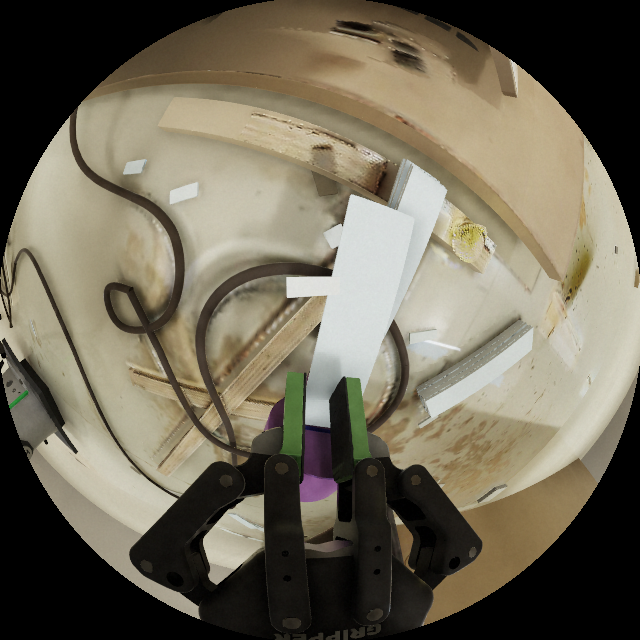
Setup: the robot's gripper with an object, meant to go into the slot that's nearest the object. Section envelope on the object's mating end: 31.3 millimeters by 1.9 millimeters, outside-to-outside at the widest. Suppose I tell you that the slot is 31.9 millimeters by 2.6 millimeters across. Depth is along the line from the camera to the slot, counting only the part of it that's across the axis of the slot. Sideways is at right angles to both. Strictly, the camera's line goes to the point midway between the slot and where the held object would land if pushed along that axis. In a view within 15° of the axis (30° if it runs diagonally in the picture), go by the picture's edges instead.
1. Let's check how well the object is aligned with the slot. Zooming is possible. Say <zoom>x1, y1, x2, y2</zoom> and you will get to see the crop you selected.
<zoom>240, 280, 480, 520</zoom>
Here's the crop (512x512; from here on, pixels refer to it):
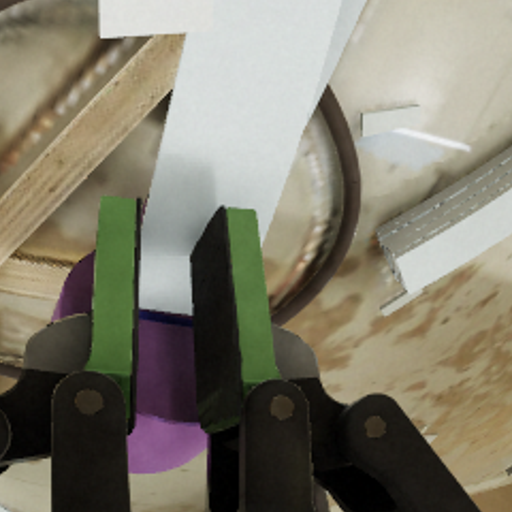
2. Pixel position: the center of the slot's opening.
(175, 320)
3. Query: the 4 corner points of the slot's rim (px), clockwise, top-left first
(120, 307), (226, 325), (228, 332), (119, 314)
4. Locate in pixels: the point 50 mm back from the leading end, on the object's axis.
(225, 150)
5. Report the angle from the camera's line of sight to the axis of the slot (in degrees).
42°
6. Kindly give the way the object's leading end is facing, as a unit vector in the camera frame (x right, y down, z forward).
[-0.21, 0.95, 0.22]
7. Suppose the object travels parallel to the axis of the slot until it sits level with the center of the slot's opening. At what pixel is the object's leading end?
(176, 316)
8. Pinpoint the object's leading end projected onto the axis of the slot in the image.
(177, 317)
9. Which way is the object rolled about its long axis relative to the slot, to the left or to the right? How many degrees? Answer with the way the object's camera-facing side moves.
left, 3°
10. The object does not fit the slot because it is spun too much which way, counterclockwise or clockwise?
clockwise
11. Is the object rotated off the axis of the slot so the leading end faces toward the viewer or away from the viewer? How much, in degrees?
toward, 6°
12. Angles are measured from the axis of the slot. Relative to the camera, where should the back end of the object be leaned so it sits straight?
Toward the camera
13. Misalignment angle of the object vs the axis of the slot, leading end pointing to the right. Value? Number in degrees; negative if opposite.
12
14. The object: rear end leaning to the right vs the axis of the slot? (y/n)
no
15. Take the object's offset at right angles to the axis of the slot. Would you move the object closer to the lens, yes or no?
Yes
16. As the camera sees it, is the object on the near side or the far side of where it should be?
the far side
